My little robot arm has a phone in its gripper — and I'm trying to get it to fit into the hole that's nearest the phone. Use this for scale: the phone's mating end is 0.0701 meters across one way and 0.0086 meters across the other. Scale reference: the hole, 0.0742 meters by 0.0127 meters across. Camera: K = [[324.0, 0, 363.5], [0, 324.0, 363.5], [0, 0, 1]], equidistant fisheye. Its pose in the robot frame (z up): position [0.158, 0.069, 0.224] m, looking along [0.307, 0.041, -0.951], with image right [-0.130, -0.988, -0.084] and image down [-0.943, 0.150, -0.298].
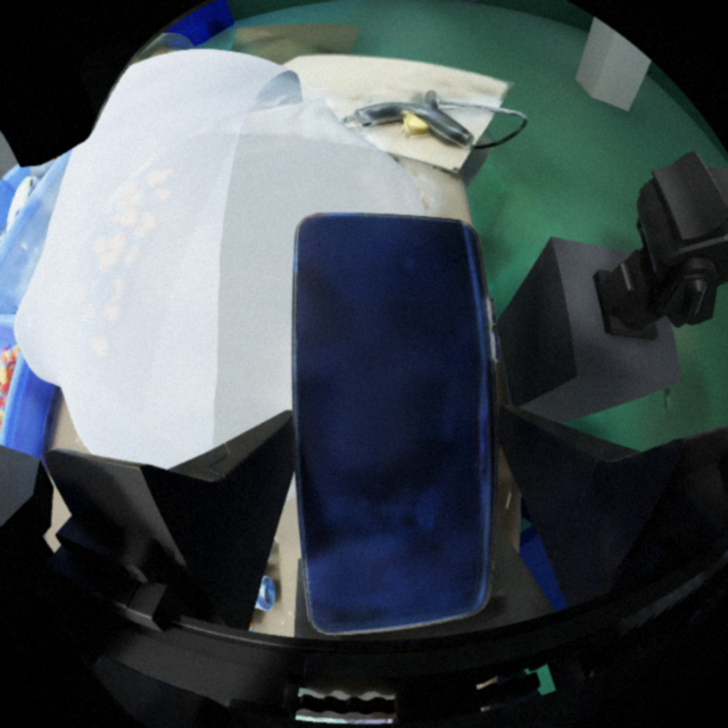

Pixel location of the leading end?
(402, 624)
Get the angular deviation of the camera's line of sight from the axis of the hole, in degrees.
27.5
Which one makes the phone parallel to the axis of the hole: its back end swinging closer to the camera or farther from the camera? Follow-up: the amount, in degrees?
22.1° closer
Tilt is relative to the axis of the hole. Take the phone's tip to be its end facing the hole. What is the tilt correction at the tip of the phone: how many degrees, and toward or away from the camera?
22.1° away from the camera
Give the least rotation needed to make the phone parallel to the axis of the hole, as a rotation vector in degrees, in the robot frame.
[-4, -22, 5]
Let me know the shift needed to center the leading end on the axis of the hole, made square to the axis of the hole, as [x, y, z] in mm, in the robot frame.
[1.2, -9.5, -1.8]
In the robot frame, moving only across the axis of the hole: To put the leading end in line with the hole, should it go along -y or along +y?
-y
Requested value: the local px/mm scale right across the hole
2.5
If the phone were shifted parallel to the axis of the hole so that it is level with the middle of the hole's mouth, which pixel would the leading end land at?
(403, 632)
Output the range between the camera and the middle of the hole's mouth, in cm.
14.8 cm
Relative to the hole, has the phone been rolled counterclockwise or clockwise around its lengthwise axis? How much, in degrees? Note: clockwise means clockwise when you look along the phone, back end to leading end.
1.5° counterclockwise
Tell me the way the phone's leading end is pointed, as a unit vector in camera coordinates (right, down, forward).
[0.03, 0.99, -0.11]
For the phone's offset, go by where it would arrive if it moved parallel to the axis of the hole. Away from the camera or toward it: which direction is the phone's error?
Toward the camera.
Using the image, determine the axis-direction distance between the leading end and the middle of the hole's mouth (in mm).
7.8
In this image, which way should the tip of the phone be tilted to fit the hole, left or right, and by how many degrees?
Right, 6.3 degrees
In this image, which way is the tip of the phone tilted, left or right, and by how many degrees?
Left, 6.3 degrees
